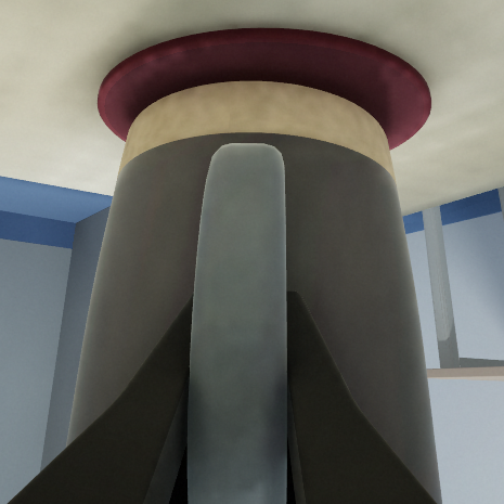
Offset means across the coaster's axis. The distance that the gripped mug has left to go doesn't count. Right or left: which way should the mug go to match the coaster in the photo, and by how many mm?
Right, 2 mm
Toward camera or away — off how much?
7 mm away from the camera.
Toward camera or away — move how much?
7 mm toward the camera.
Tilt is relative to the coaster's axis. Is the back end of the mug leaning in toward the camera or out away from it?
toward
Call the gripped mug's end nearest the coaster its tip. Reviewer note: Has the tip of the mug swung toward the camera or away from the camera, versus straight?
The tip has swung 5° away from the camera.
